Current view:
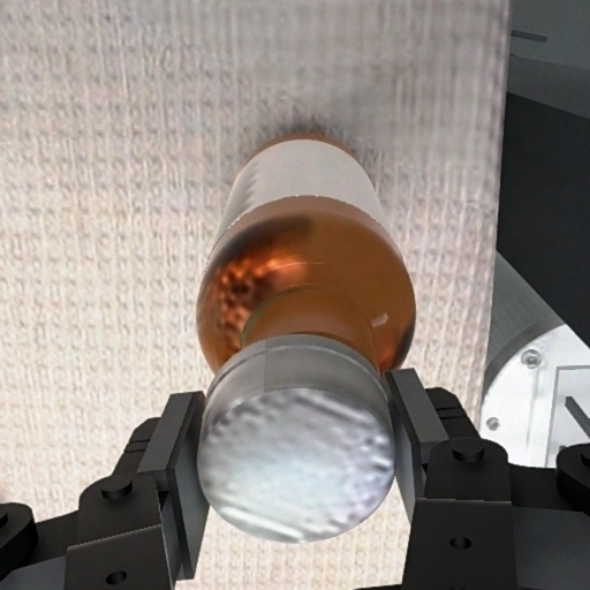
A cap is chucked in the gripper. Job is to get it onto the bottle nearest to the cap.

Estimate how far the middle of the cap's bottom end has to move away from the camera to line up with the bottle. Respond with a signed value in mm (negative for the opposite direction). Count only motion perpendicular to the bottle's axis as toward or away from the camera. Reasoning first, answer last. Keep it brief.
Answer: Leading end at (296, 414), bottle at (309, 398)
Gap along the axis ≈ 6.1 mm
Pushed straight on, it lands at (295, 400)
Its miss has a component of 0.5 px further from the camera
Scale that way ≈ 3.81 px/mm
Offset = 0.5 / 3.81 = 0.1 mm
So: -0.1
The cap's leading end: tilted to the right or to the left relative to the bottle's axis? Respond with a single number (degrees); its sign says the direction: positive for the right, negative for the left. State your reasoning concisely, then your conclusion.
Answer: Leading end at (296, 414)
10 mm back along its center line: (298, 442)
If it were straight, that would be at (298, 439)
The difference has a component of 0.2 px to the left
At about 4.82 px/mm, that's 0.2 / 4.82 = 0.0 mm
Its rear end leans asin(0.0 / 10) = 0° that way
So: 0
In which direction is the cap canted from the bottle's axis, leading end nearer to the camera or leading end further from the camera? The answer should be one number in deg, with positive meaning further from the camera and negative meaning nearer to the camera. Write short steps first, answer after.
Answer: Leading end at (296, 414)
10 mm back along its center line: (298, 442)
If it were straight, that would be at (298, 439)
The difference has a component of 2.8 px further from the camera
At about 4.1 px/mm, that's 2.8 / 4.1 = 0.7 mm
Its rear end leans asin(0.7 / 10) = 4° that way, so its leading end points nearer to the camera
So: -4
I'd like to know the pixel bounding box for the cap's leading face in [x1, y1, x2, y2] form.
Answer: [203, 333, 388, 486]
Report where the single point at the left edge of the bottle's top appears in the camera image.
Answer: (234, 404)
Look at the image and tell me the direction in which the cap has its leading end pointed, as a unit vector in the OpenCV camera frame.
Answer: [-0.03, -0.43, 0.90]
